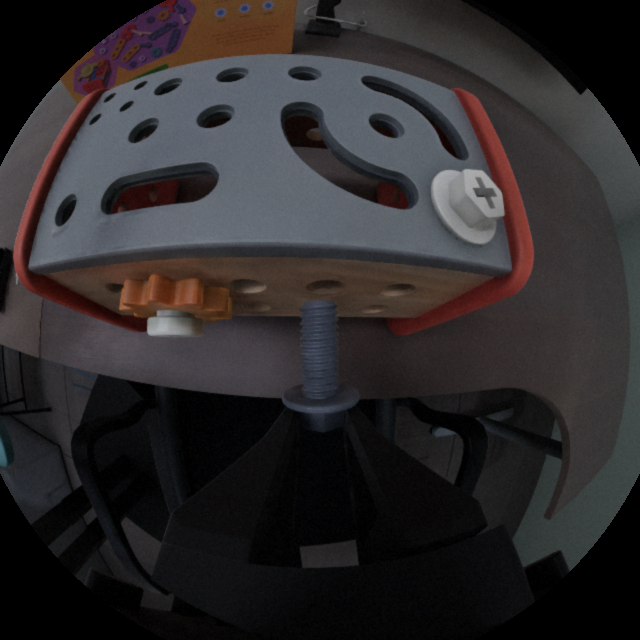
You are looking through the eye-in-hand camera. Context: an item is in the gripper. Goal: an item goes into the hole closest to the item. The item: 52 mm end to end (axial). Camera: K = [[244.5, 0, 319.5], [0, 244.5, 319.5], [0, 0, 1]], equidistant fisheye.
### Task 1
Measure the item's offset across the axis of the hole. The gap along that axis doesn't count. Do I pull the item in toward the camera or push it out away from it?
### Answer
Push it out away from the camera, 6.3 mm.

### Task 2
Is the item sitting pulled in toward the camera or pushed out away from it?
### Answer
Pulled in toward the camera, 6.3 mm.

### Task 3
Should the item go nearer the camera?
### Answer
No

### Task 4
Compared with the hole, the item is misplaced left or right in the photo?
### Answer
Left

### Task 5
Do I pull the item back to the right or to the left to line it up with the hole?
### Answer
right

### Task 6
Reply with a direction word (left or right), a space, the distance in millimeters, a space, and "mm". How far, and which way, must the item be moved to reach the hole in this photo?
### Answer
right 2.6 mm

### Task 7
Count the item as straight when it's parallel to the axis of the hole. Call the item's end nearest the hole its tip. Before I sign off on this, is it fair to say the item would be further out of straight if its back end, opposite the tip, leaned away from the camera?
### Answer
Yes

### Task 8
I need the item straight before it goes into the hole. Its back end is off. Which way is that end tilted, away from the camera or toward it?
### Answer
Away from the camera.
